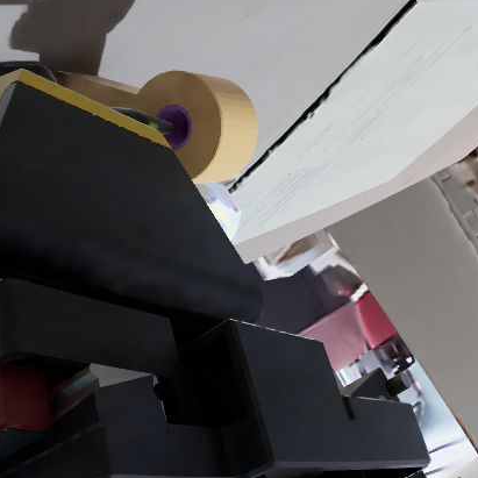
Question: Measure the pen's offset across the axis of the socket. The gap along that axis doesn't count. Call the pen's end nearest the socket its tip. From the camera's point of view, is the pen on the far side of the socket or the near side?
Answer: The near side
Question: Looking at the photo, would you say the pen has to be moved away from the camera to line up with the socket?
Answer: Yes
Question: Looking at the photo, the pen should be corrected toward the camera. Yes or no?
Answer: No
